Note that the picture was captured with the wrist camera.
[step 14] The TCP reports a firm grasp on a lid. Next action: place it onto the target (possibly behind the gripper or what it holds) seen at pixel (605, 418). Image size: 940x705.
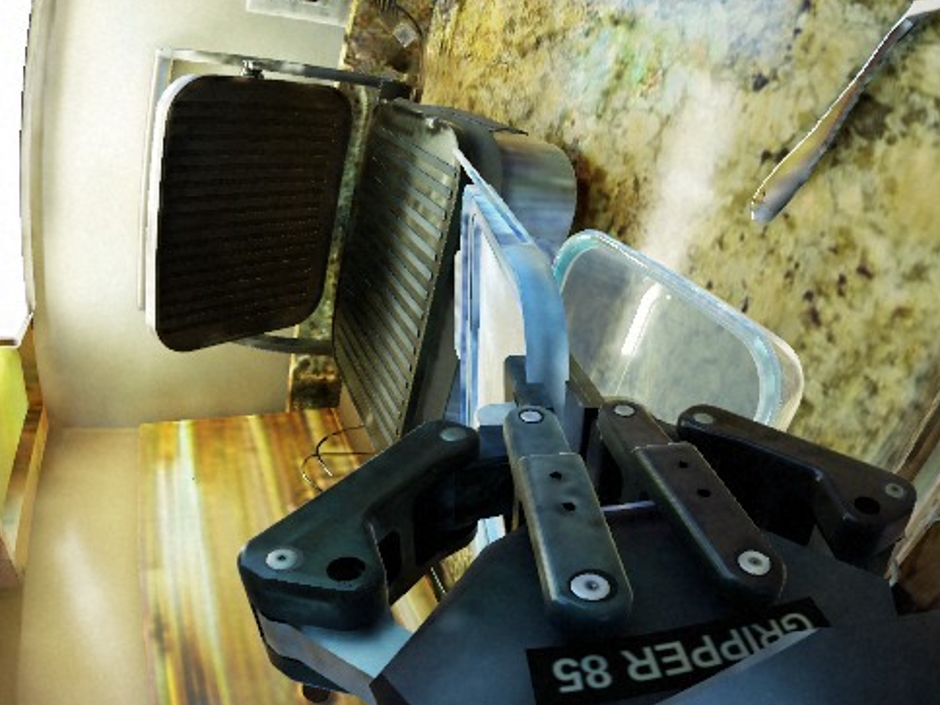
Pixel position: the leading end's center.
(505, 401)
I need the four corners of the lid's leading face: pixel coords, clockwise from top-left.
(483, 174), (579, 302), (525, 673), (477, 438)
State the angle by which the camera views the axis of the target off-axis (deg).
47°
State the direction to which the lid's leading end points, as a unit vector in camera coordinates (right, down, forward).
[1.00, -0.03, 0.07]
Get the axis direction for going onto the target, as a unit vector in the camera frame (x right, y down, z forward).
[0.89, 0.02, 0.46]
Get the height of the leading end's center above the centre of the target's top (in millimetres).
64 mm
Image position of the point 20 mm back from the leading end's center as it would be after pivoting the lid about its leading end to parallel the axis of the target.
(465, 404)
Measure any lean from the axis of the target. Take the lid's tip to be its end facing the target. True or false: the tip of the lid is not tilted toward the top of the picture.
True
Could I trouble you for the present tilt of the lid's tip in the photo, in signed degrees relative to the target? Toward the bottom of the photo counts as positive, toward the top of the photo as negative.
+2°
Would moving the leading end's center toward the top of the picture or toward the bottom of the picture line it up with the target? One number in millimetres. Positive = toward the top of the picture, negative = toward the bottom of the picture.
-12
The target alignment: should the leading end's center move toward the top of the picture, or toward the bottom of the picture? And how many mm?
Down, 12 mm
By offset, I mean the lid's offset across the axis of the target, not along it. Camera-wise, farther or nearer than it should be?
Nearer
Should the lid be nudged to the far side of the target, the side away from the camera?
Yes
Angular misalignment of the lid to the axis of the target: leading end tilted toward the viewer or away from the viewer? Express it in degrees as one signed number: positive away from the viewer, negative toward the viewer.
-23
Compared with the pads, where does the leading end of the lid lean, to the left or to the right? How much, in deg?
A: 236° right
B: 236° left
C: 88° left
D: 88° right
D
